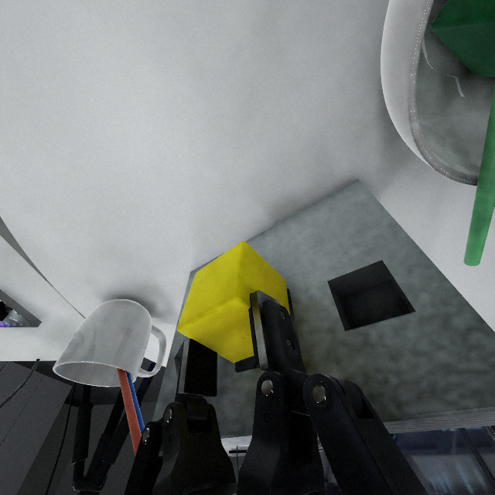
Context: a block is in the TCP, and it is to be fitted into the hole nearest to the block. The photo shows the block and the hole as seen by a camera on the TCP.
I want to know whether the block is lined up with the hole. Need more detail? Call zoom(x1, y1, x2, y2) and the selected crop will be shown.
zoom(200, 220, 360, 380)
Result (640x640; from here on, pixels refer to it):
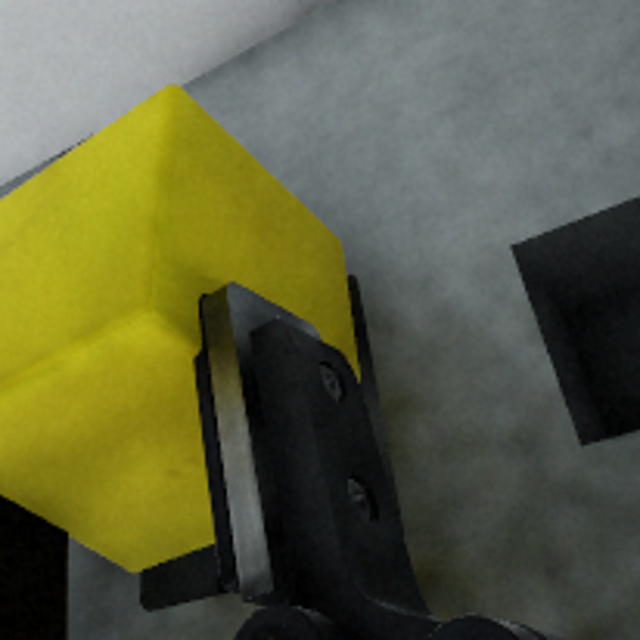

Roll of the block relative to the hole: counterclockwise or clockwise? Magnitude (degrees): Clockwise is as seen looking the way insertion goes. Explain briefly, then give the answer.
Across its leading end, its midline runs from (145, 445) to (360, 347)
Matched to the hole, that would run from (145, 443) to (360, 350)
So it's rolled about 1° counterclockwise
Final answer: Counterclockwise, 1 degree

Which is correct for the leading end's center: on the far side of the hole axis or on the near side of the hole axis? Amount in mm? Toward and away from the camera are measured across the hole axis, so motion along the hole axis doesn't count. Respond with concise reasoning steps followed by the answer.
Leading end at (245, 400), hole at (253, 433)
Gap along the axis ≈ 6.8 mm
Pushed straight in, it lands at (265, 414)
Its miss has a component of 0.3 px to the near side
Scale that way ≈ 4.3 px/mm
Offset = 0.3 / 4.3 = 0.1 mm
Final answer: Near side, 0.1 mm

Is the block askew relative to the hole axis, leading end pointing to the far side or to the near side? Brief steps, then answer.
If it were straight, the block would be seen about 42° from end-on
It's seen about 50° from end-on
Its rear end leans 50 - 42 = 8° to the far side, so its leading end points to the near side
Final answer: Near side

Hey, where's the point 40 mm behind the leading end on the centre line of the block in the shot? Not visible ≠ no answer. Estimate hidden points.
(88, 282)

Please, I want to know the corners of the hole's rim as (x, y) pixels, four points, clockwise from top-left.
(148, 354), (356, 270), (407, 548), (139, 616)

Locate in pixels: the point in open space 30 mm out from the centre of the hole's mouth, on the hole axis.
(153, 363)

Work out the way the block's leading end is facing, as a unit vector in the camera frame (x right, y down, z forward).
[0.66, 0.62, 0.43]

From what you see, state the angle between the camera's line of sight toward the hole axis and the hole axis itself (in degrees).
40 degrees

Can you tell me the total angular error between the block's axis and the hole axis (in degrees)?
8 degrees
